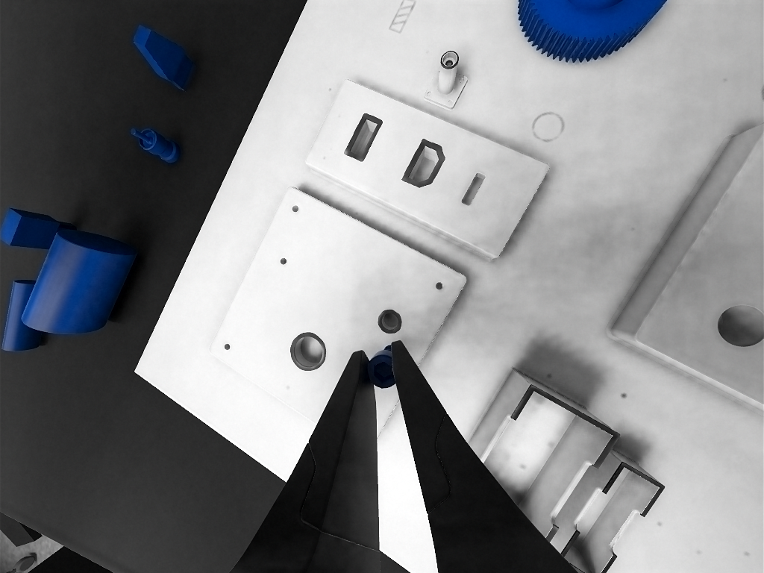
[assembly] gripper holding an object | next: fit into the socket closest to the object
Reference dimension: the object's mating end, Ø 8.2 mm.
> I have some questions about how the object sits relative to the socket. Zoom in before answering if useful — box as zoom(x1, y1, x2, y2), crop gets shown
zoom(330, 280, 460, 410)
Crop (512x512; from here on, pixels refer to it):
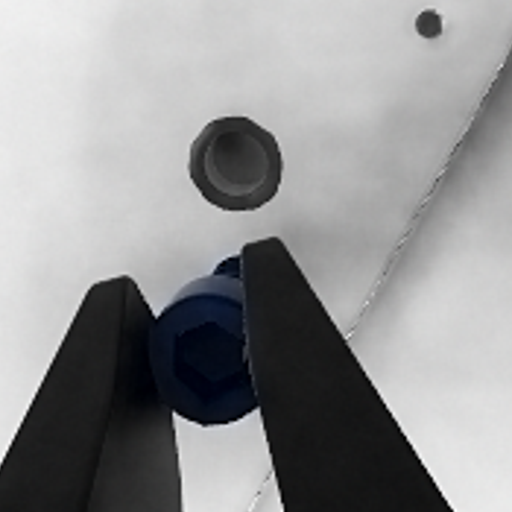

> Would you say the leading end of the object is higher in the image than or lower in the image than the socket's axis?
lower

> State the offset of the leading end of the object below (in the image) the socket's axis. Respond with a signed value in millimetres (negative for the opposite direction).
+14.6

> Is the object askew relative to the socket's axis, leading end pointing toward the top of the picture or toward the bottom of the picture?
down

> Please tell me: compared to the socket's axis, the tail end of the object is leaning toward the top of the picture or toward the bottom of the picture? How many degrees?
up, 2°
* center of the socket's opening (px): [235, 164]
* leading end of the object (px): [242, 286]
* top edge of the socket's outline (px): [235, 131]
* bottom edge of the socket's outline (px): [235, 197]
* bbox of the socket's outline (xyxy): [203, 131, 268, 197]
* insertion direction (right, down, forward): [0.15, 0.00, 0.99]
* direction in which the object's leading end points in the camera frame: [0.15, 0.03, 0.99]
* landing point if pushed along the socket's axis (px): [247, 273]
